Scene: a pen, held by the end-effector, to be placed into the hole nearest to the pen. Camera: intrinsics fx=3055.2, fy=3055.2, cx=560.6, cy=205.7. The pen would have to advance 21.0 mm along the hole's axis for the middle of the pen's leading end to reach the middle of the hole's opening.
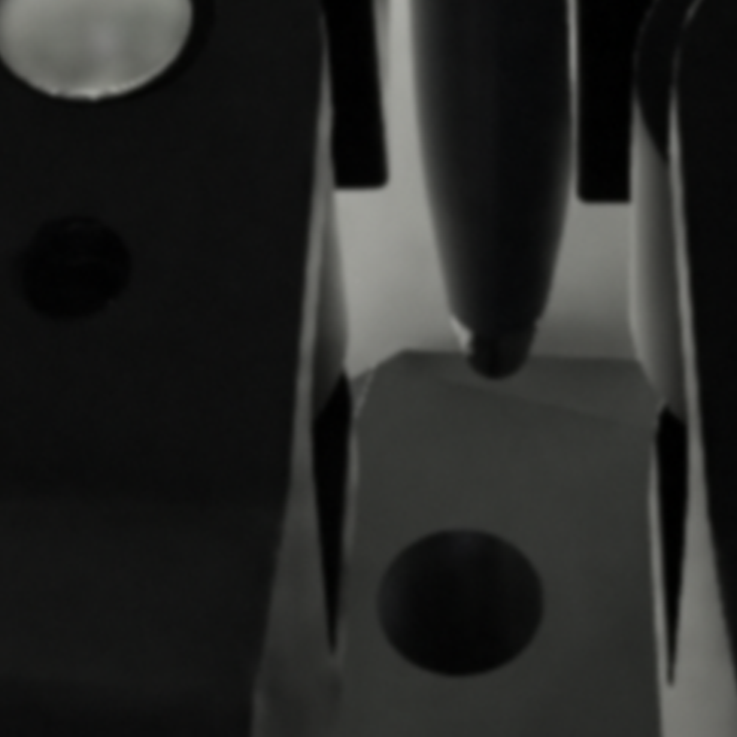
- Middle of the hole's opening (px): [460, 601]
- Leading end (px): [496, 357]
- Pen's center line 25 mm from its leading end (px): [499, 95]
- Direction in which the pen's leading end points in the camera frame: [-0.02, 0.58, 0.82]
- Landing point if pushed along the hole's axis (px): [497, 542]
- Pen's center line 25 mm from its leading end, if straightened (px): [493, 85]

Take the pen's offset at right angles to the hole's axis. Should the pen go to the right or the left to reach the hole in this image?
The left

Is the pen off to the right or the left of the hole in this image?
The right

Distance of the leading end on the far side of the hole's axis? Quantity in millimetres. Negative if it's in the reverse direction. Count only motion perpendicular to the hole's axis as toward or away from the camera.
4.2

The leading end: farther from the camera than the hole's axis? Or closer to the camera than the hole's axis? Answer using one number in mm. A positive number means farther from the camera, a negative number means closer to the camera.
4.2
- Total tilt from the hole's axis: 1.6°
